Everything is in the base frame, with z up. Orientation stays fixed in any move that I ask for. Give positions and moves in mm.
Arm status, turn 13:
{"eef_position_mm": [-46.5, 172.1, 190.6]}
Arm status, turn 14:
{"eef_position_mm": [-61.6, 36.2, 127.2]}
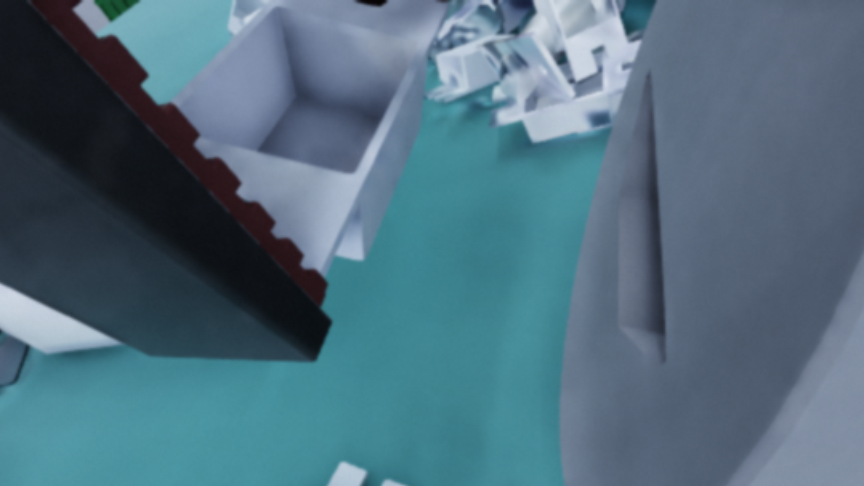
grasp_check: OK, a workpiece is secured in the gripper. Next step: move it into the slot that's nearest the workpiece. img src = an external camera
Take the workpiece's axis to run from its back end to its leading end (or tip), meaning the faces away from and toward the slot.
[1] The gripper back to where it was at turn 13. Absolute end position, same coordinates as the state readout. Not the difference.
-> [-46.5, 172.1, 190.6]
